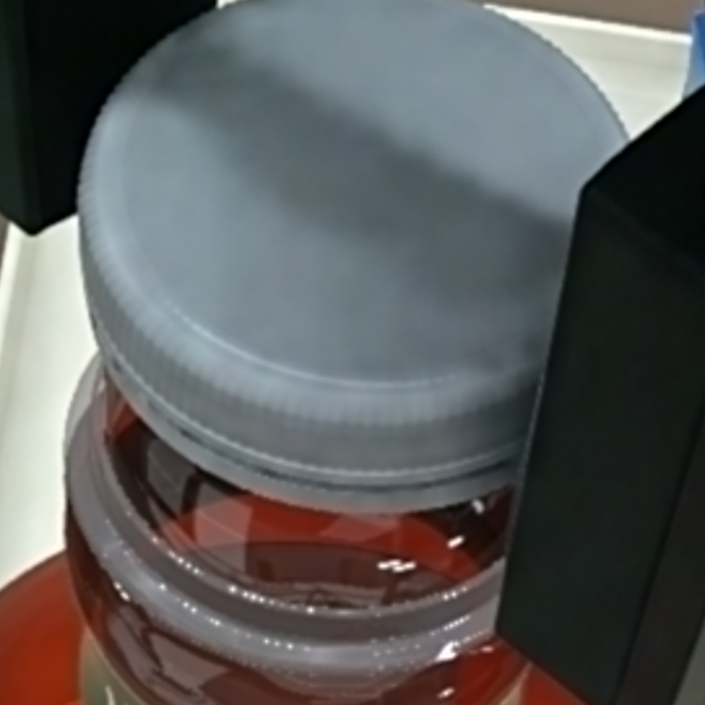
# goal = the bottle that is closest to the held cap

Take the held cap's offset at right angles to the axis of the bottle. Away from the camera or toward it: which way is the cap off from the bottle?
away
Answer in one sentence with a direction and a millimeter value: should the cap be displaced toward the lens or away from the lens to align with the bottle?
It should be displaced 1.7 mm toward the lens.
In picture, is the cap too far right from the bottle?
Yes
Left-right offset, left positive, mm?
-1.3 mm
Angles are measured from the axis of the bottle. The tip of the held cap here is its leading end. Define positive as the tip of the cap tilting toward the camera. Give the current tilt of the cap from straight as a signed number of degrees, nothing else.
-5
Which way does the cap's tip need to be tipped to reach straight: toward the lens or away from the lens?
Toward the lens, by 5°.
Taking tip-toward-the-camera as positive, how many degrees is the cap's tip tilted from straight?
-5 degrees
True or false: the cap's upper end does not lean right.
true
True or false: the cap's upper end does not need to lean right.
false
